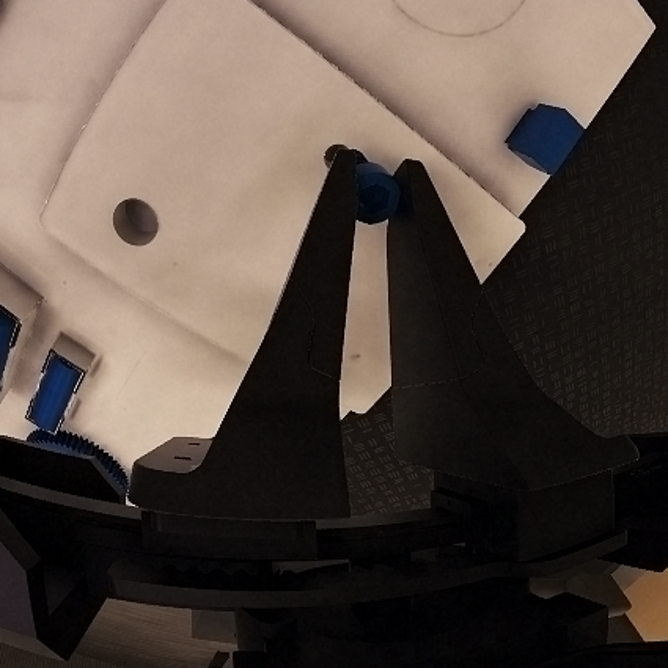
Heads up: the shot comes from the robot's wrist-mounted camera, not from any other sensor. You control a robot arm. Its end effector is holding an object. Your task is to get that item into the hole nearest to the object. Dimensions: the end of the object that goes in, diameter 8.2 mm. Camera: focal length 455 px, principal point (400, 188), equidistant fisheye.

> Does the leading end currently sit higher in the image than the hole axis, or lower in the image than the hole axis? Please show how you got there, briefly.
Leading end at (350, 162), hole at (338, 158)
Gap along the axis ≈ 19.4 mm
Pushed straight in, it lands at (342, 149)
Its miss has a component of 8.1 px toward the top of the picture
Scale that way ≈ 3.03 px/mm
Offset = 8.1 / 3.03 = 2.7 mm
So: Higher
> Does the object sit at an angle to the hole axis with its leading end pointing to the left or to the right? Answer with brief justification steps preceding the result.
Leading end at (350, 162)
20 mm back along its center line: (366, 187)
If it were straight, that would be at (362, 180)
The difference has a component of 4.6 px to the right
At about 4.1 px/mm, that's 4.6 / 4.1 = 1.1 mm
Its tail end leans asin(1.1 / 20) = 3° that way, so its leading end points to the left
So: Left
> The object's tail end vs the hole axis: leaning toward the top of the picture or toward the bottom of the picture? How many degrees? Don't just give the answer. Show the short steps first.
Leading end at (350, 162)
20 mm back along its center line: (366, 187)
If it were straight, that would be at (362, 180)
The difference has a component of 7.2 px toward the bottom of the picture
At about 4.0 px/mm, that's 7.2 / 4.0 = 1.8 mm
Its tail end leans asin(1.8 / 20) = 5° that way, so its leading end points toward the top of the picture
So: 5° down
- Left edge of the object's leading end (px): (336, 163)
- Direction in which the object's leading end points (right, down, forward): [-0.29, -0.35, 0.89]
